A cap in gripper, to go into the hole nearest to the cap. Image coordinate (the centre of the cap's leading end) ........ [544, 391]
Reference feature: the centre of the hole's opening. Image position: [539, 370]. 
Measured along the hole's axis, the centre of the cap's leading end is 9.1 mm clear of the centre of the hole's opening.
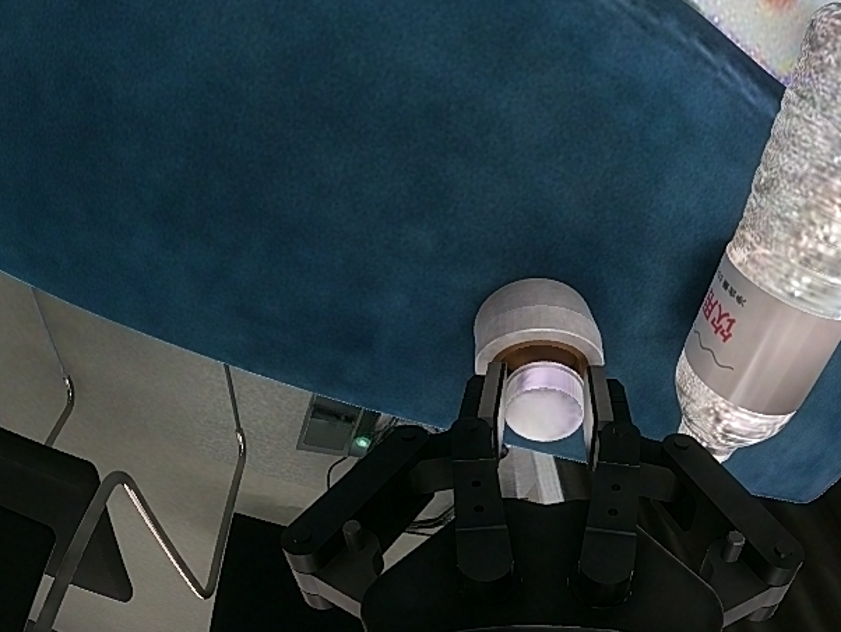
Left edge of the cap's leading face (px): [504, 391]
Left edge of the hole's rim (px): [498, 371]
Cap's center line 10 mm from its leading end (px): [544, 409]
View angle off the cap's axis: 44 degrees
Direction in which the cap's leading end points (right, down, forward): [0.04, -0.57, 0.82]
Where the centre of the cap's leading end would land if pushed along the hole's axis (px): [544, 372]
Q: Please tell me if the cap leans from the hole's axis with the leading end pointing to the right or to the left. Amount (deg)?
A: 3 degrees right
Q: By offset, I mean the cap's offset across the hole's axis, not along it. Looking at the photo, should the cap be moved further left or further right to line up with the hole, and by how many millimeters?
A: Further left, 2 mm
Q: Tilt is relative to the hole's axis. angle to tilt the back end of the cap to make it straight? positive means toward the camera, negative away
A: -15°
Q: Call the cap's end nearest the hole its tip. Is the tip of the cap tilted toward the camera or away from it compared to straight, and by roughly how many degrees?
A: Away from the camera, 15°
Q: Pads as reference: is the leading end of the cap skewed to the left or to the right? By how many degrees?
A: 0 degrees
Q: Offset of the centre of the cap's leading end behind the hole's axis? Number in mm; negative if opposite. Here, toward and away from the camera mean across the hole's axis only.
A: 2
